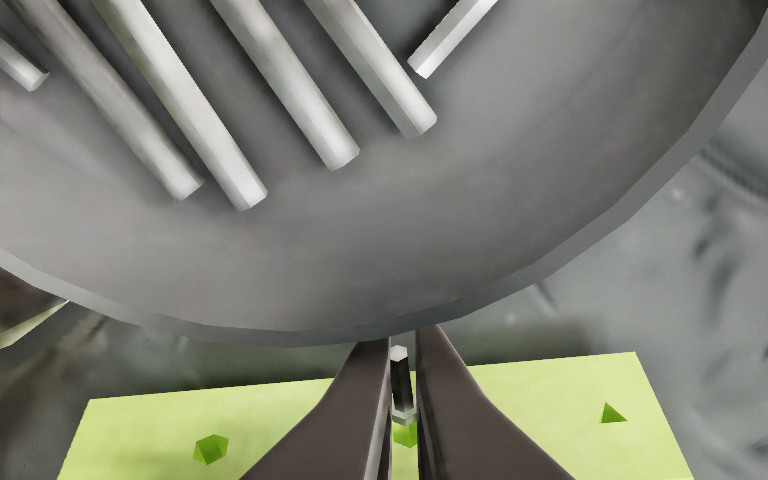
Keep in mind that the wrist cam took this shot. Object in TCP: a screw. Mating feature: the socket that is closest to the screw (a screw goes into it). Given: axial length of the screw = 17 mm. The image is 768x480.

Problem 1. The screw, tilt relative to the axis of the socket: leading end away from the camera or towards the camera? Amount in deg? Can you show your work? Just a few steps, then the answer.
Leading end at (405, 414)
10 mm back along its center line: (400, 378)
If it were straight, that would be at (401, 379)
The difference has a component of 0.7 px away from the camera
At about 4.47 px/mm, that's 0.7 / 4.47 = 0.2 mm
Its rear end leans asin(0.2 / 10) = 1° that way, so its leading end points towards the camera
Answer: 1 deg towards
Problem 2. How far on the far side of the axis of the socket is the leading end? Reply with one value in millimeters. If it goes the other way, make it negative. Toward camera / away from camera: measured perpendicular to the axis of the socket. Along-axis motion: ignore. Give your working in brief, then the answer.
Leading end at (405, 414), socket at (408, 432)
Gap along the axis ≈ 9.8 mm
Pushed straight in, it lands at (409, 445)
Its miss has a component of 13.3 px towards the camera
Scale that way ≈ 4.39 px/mm
Offset = 13.3 / 4.39 = 3.0 mm
Answer: -3.0
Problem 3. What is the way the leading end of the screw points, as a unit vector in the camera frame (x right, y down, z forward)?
[0.11, 0.79, 0.60]
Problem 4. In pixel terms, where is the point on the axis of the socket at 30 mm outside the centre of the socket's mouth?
(397, 325)
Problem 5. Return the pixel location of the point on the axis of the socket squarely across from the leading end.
(405, 401)
